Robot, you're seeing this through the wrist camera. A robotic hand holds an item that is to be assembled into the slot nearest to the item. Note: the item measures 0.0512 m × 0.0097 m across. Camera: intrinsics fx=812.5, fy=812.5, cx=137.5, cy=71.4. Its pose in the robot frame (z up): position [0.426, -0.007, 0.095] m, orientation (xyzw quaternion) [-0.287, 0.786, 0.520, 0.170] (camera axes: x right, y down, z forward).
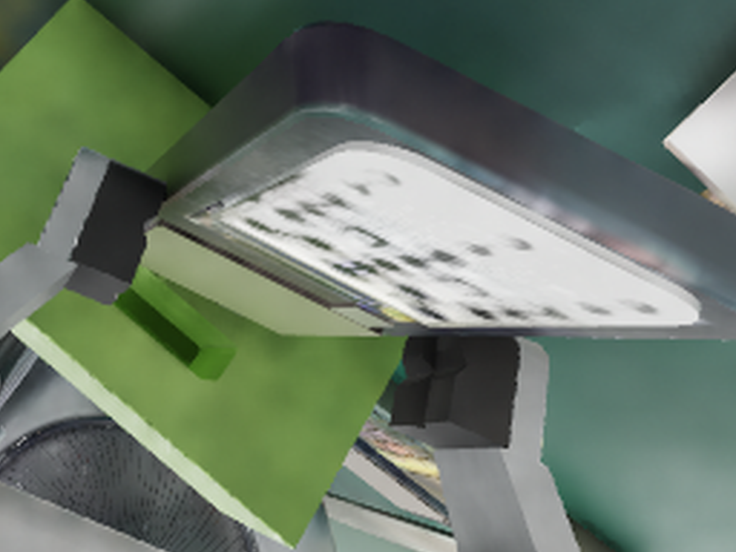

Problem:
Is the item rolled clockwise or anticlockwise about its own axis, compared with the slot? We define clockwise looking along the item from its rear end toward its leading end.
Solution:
Anticlockwise

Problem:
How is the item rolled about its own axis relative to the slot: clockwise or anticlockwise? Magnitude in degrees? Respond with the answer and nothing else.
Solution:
Anticlockwise, 14°

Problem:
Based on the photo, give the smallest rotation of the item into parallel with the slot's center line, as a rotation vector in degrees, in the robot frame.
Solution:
[3, 0, -2]

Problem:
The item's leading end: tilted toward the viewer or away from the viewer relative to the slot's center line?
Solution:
Away

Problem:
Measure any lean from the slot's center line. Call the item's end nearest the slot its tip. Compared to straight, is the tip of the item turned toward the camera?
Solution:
No

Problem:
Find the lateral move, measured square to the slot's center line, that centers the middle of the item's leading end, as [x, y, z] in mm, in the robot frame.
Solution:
[7.3, 0.3, 11.6]

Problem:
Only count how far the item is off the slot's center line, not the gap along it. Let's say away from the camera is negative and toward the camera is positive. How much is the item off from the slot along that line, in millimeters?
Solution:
-14 mm

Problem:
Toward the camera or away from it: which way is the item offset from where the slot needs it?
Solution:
Away

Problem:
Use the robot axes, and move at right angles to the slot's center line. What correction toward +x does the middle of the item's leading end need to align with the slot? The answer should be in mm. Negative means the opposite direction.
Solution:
7

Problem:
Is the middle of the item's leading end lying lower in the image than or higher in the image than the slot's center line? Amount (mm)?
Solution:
Higher, 1 mm

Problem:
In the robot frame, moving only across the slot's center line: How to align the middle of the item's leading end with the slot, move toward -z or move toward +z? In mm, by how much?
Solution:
+z, 12 mm

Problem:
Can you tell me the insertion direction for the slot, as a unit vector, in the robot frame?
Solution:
[-0.04, 1.00, 0.00]

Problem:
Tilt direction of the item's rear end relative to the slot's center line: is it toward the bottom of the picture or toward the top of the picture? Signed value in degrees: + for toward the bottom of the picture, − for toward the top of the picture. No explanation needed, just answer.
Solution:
0
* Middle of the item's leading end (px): (193, 272)
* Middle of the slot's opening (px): (139, 294)
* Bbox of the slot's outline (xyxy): [53, 205, 232, 378]
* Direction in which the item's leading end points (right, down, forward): [-0.18, 0.30, 0.94]

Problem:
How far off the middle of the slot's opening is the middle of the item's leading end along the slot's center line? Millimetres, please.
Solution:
Unclear from nearly end-on: roughly 0 to 16 mm. A look from the side would help.
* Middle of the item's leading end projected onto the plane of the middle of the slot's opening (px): (190, 272)
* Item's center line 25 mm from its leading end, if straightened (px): (230, 261)
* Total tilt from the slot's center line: 4°
